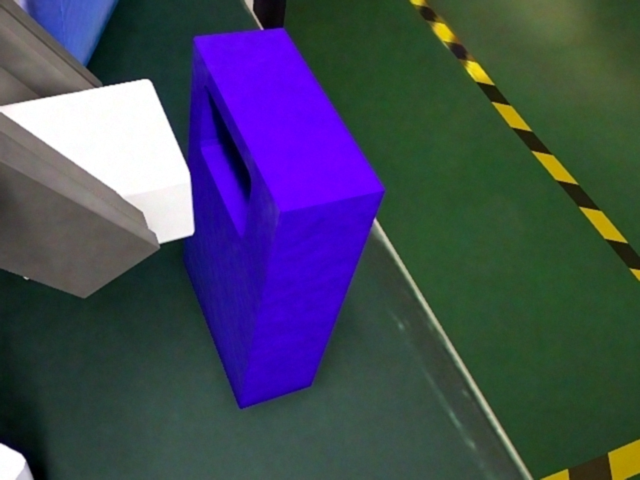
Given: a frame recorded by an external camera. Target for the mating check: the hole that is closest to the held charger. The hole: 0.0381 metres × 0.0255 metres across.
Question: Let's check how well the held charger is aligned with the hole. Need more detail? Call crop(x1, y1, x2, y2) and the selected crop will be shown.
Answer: crop(40, 0, 410, 370)
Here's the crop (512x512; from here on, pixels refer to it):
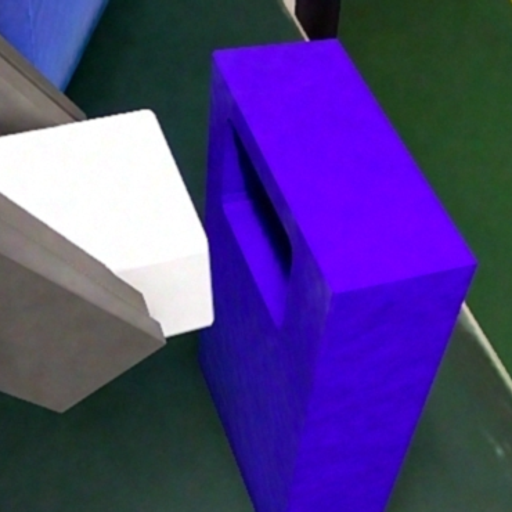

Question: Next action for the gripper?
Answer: Swing the held charger's tail end 3° toward the top of the picture and 4° nearer to the camera, pivoting on its leading end. Shift the held charger 3.7 mm toward the bottom of the picture and 2.5 mm further from the camera. Then slide it straight in.

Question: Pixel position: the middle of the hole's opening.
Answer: (253,224)

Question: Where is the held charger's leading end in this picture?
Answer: (183,216)

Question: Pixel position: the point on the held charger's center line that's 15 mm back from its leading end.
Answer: (103,234)

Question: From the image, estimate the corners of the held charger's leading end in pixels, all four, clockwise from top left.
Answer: (150,102), (209,240), (216,330), (162,196)

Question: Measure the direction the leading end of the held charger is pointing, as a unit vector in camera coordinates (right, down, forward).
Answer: [0.91, -0.26, 0.31]

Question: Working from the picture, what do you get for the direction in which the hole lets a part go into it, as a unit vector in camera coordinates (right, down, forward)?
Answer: [0.90, -0.21, 0.39]

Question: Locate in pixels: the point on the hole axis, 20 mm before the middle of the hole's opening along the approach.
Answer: (153,241)

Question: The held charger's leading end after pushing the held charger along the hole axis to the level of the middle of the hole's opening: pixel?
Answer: (253,204)

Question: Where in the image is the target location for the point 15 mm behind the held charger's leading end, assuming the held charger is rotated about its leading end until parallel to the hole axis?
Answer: (103,229)

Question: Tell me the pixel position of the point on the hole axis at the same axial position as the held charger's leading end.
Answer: (184,236)
